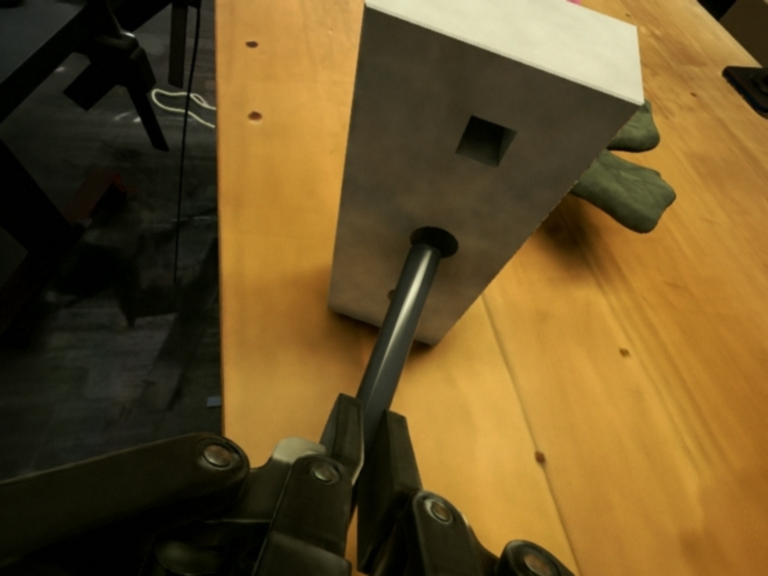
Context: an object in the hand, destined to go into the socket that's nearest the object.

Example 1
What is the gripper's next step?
Swing the object's back end 3° right and 14° towards the camera, pivoting on its leading end. Then push it straight in.
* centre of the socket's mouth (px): [433, 243]
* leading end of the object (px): [427, 249]
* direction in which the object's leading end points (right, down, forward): [0.33, -0.90, 0.28]
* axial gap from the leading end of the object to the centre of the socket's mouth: 0.003 m
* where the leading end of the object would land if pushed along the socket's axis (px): [429, 242]
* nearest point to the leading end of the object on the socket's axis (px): [432, 249]
